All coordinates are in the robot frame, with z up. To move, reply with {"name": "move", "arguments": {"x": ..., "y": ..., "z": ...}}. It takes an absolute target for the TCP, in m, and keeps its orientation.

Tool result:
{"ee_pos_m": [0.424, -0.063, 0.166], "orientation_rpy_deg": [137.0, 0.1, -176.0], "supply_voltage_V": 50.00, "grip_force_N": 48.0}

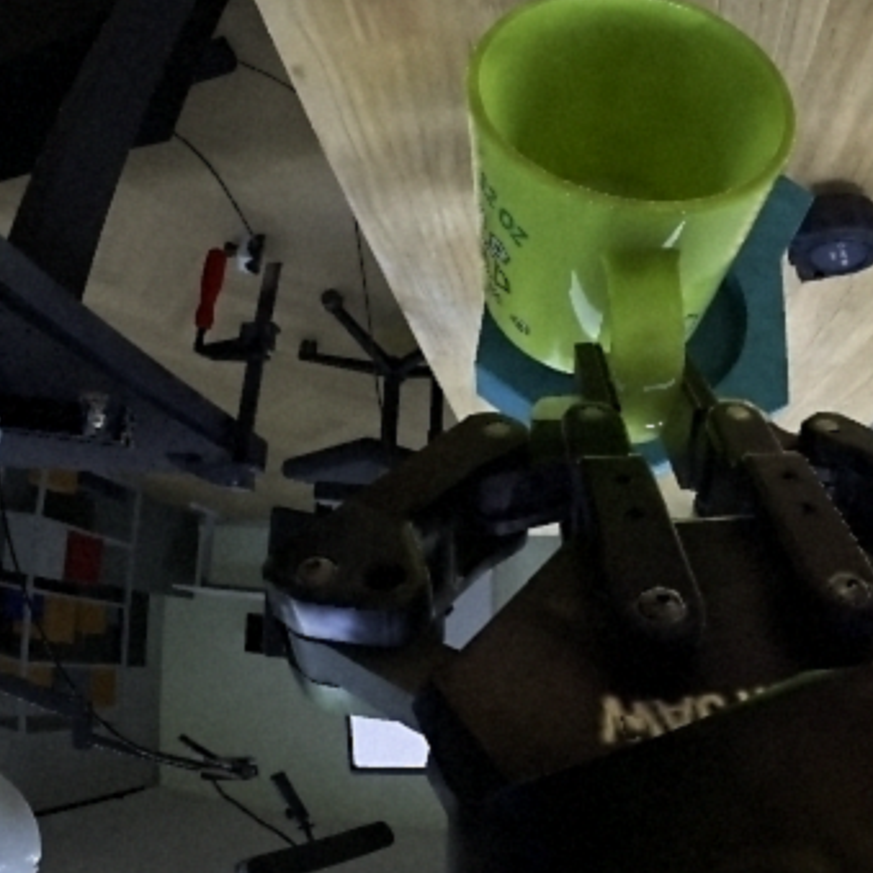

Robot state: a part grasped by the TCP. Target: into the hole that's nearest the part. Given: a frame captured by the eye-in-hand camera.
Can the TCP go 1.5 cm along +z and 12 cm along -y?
{"name": "move", "arguments": {"x": 0.424, "y": -0.183, "z": 0.181}}
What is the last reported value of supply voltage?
50.00 V
